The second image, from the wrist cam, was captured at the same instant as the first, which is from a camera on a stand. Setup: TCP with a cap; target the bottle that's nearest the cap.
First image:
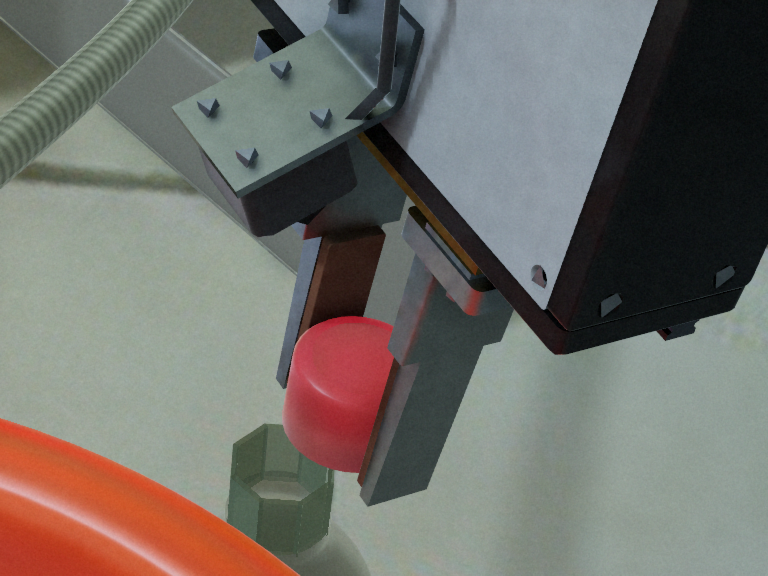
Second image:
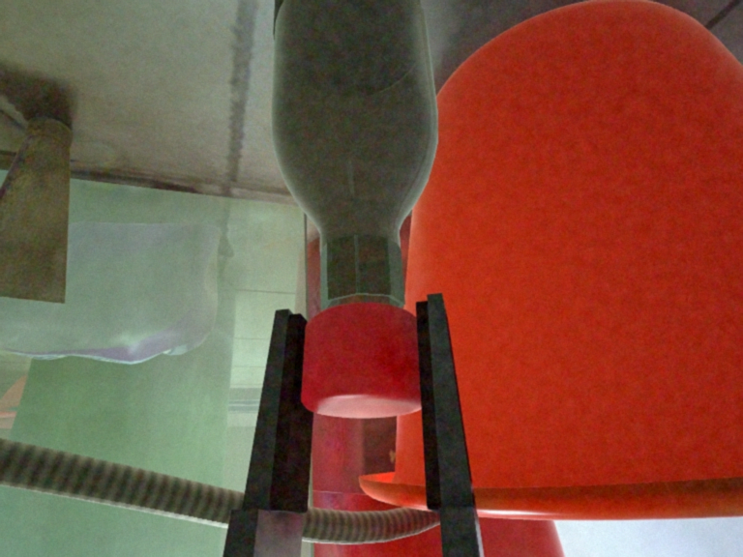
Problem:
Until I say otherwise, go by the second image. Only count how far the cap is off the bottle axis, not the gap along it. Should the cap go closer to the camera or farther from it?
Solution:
Farther

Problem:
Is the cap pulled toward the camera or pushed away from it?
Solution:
pulled

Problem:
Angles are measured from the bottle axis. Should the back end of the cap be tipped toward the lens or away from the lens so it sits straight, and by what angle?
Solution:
Away from the lens, 5°

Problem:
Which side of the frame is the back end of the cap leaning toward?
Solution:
Left

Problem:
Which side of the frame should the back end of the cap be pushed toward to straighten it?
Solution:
Right

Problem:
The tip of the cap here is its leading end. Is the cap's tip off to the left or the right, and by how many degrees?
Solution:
The right, 2°
